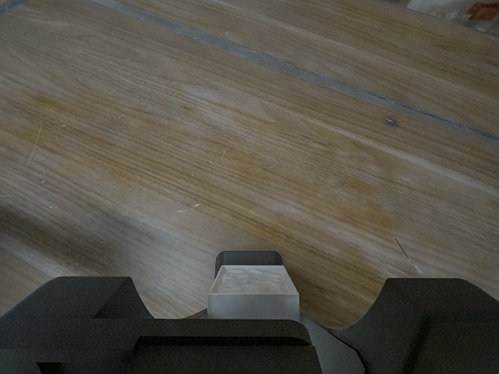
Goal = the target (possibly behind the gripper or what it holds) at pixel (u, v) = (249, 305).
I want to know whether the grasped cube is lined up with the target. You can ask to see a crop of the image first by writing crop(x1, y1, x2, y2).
crop(150, 174, 350, 374)
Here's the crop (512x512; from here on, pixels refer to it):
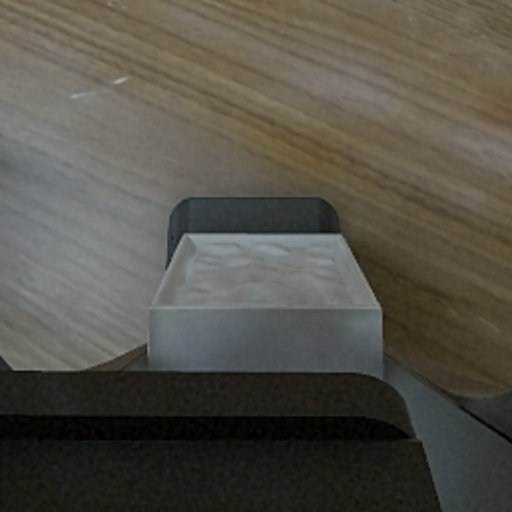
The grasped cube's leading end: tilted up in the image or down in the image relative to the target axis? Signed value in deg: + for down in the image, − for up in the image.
-17
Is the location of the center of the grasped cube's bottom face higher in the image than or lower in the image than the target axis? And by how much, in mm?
Higher, 7.2 mm
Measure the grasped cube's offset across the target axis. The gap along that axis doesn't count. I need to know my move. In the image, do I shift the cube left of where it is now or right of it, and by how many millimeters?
Left of it, 1.9 mm
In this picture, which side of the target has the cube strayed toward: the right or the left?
It has strayed toward the right.
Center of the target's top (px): (255, 336)
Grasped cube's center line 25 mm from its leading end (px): (263, 360)
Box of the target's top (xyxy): [170, 196, 338, 508]
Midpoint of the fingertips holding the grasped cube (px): (260, 351)
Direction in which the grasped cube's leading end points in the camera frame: [0.00, 0.08, 1.00]
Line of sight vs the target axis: 10°
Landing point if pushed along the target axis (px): (260, 312)
